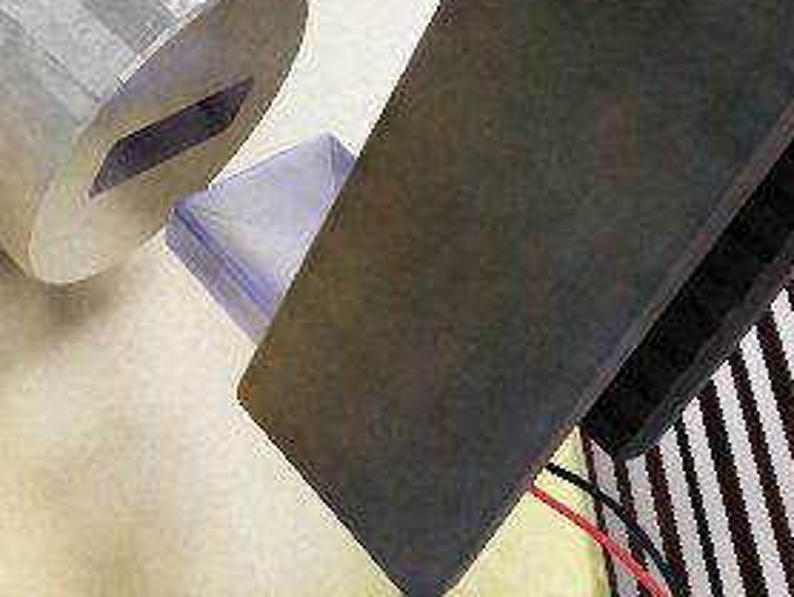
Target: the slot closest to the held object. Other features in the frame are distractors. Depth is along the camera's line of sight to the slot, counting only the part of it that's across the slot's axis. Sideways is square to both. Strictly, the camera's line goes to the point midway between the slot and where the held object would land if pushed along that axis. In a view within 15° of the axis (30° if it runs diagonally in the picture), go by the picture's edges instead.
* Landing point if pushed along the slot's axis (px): (181, 122)
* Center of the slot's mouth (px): (175, 134)
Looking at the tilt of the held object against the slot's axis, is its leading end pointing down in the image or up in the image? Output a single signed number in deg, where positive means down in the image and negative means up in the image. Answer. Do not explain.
-4
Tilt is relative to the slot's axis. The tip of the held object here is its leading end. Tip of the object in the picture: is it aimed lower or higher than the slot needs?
higher
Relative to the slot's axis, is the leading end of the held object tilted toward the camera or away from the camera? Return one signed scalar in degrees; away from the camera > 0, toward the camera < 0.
6
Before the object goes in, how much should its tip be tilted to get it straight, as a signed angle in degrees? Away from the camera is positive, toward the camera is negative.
-6°
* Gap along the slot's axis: 8.2 mm
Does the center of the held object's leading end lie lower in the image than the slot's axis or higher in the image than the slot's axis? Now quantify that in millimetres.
Higher, 1.2 mm
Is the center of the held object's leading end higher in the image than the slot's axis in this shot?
Yes
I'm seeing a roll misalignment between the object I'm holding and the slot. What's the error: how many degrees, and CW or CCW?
9° CCW
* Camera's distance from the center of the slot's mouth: 15.8 cm
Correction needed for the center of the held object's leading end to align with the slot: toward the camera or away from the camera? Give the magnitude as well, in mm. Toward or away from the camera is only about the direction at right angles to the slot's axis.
Away, 0.9 mm
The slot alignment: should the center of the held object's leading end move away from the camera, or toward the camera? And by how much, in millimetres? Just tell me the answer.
Away, 0.9 mm
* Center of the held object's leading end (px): (245, 180)
